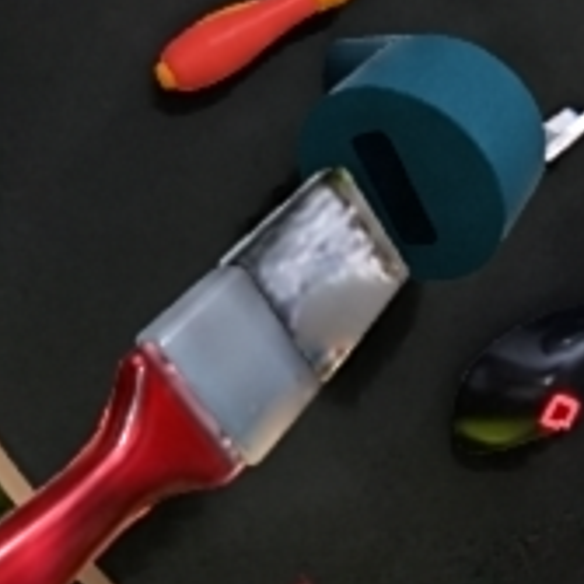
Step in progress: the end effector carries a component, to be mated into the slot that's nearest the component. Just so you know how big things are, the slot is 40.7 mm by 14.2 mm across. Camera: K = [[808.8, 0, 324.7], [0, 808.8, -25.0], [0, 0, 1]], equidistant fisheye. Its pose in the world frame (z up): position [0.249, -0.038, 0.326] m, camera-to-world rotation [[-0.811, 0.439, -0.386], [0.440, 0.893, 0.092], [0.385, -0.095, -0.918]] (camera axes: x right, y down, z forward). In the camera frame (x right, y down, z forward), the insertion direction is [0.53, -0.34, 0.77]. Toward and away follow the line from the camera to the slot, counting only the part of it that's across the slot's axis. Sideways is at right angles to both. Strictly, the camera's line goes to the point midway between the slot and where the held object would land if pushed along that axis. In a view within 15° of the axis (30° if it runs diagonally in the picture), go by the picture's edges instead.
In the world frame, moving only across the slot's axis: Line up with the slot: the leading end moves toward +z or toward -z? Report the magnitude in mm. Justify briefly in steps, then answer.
Move to the right ≈ 0.0 mm, along [-0.24, 0.86, 0.45]
Move further from the camera ≈ 9.7 mm, along [0.41, 0.51, -0.76]
z: 0.0 × 0.45 + 9.7 × -0.76 = -7.4 mm
Answer: 7.4 mm -z
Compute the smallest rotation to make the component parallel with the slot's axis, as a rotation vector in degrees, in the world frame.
[0, 1, 1]
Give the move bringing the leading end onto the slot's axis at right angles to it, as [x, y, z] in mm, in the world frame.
[4.0, 4.9, -7.4]
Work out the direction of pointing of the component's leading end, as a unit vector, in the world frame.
[-0.87, 0.01, -0.49]
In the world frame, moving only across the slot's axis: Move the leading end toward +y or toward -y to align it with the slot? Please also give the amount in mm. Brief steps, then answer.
Move to the right ≈ 0.0 mm, along [-0.24, 0.86, 0.45]
Move further from the camera ≈ 9.7 mm, along [0.41, 0.51, -0.76]
y: 0.0 × 0.86 + 9.7 × 0.51 = 4.9 mm
Answer: 4.9 mm +y
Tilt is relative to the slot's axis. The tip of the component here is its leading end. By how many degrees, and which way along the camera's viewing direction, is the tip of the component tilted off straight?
2° away from the camera
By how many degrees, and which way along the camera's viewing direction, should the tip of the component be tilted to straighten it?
2° toward the camera
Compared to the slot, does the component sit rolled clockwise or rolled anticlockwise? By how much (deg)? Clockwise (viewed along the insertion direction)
6° anticlockwise
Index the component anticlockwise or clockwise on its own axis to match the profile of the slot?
clockwise
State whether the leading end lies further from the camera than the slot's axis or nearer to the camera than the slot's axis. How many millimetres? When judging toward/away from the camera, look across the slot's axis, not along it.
9.7 mm nearer
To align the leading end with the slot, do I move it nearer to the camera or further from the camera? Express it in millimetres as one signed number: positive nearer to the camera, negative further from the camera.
-9.7
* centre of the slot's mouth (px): (395, 190)
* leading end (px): (367, 221)
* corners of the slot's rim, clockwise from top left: (347, 136), (384, 128), (441, 243), (404, 247)
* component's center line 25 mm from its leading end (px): (318, 276)
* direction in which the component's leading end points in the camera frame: [0.52, -0.32, 0.79]
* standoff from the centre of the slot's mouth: 25.0 mm
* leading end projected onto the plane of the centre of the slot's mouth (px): (410, 173)
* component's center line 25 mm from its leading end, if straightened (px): (317, 277)
